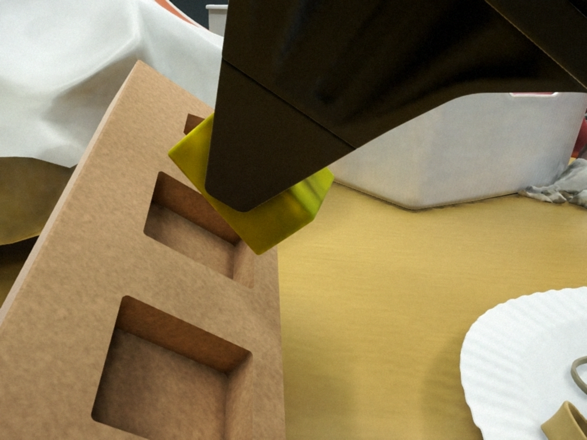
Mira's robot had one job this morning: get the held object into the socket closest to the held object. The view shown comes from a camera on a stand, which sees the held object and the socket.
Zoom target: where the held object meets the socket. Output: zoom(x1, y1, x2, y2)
zoom(0, 100, 330, 430)
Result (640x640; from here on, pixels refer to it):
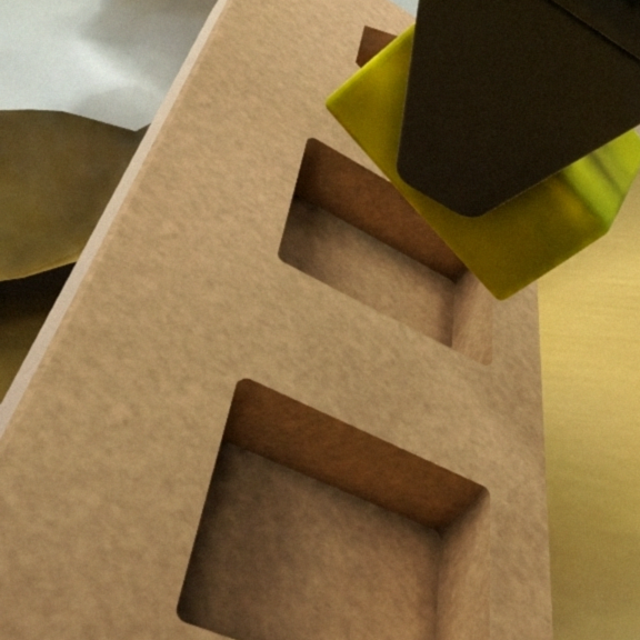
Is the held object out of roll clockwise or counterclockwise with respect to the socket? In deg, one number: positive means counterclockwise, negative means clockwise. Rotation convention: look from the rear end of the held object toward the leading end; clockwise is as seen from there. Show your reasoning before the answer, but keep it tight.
Across its leading end, its midline runs from (365, 69) to (530, 256)
Matched to the socket, that would run from (352, 88) to (537, 232)
So it's rolled about 20° clockwise
=> -20
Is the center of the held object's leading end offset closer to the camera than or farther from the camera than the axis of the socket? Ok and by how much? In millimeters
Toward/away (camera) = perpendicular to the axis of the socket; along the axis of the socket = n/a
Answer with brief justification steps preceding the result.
Leading end at (450, 164), socket at (397, 248)
Gap along the axis ≈ 18.8 mm
Pushed straight in, it lands at (372, 256)
Its miss has a component of 22.0 px closer to the camera
Scale that way ≈ 4.06 px/mm
Offset = 22.0 / 4.06 = 5.4 mm
=> Closer, 5.4 mm
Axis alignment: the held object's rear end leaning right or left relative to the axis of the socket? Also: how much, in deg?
Right, 9°
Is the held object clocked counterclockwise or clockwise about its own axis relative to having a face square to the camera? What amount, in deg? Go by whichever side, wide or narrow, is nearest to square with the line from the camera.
Counterclockwise, 4°
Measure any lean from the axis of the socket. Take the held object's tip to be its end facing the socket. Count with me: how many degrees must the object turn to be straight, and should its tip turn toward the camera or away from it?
3 degrees, toward the camera.
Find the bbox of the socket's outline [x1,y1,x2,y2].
[273, 134, 493, 369]
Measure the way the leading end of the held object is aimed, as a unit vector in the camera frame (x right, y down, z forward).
[-0.72, 0.51, 0.46]
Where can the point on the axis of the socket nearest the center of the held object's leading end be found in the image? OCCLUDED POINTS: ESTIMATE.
(473, 160)
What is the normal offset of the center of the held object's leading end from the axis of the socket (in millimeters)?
5.8 mm
